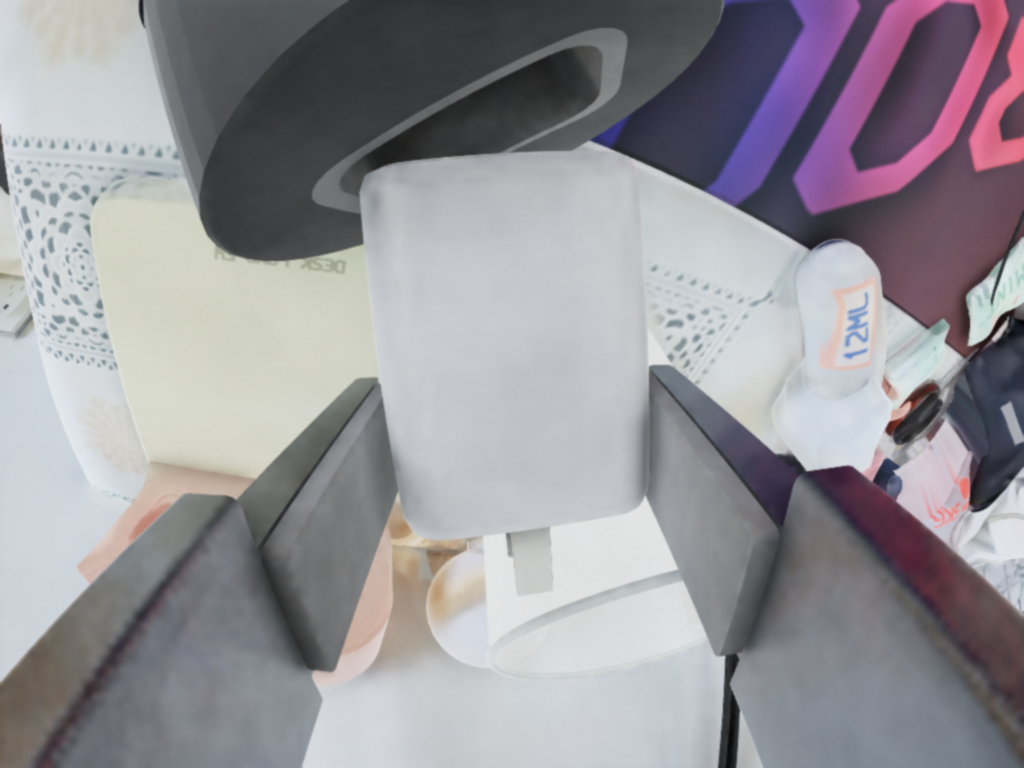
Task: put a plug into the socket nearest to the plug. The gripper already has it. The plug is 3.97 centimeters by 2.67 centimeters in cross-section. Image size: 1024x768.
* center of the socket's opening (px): (479, 133)
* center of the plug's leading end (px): (495, 167)
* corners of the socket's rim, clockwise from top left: (319, 186), (604, 31), (599, 105), (398, 209)
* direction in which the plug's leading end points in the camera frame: [-0.08, -0.97, -0.24]
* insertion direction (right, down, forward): [-0.44, -0.89, -0.14]
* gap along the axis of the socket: 0.0076 m
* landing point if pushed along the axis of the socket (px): (473, 127)
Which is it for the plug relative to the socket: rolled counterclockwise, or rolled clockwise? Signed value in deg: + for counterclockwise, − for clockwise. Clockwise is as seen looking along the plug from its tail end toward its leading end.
-15
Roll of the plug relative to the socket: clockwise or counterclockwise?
clockwise
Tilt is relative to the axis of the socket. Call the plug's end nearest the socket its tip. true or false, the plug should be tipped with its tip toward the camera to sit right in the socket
false
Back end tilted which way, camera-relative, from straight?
Away from the camera.
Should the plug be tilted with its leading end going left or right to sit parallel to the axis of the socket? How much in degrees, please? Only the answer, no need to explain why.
left, 22°
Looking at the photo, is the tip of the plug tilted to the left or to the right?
To the right.
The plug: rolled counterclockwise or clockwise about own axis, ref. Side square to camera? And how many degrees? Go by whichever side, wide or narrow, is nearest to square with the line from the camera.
clockwise, 6°
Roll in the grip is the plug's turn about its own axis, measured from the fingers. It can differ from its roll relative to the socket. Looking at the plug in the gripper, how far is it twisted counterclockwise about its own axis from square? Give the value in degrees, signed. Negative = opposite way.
-7
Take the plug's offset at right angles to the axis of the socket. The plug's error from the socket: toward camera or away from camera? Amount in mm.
Toward camera, 3.3 mm.
